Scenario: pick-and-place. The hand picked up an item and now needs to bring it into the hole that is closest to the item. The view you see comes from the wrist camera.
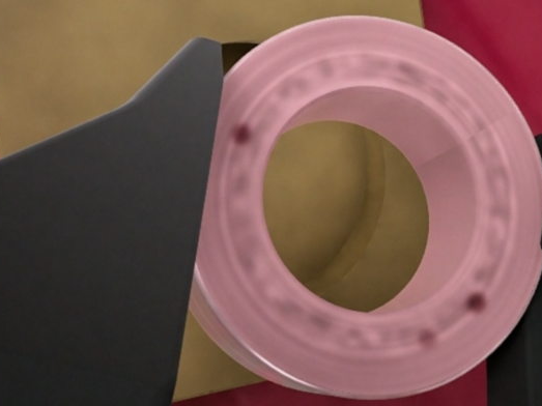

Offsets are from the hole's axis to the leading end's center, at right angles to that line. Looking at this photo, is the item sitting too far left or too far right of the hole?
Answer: It's sitting too far right.
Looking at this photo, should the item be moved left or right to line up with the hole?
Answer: It should be moved left.
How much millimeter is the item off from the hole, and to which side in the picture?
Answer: 3.3 mm to the right
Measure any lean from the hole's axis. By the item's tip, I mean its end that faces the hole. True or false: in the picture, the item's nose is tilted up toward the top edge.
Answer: False
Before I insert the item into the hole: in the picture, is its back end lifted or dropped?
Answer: Lifted
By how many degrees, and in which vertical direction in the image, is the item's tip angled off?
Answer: 14.3° down
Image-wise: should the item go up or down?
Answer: Up
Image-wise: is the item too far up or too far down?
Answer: Too far down
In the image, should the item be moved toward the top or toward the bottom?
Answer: Top
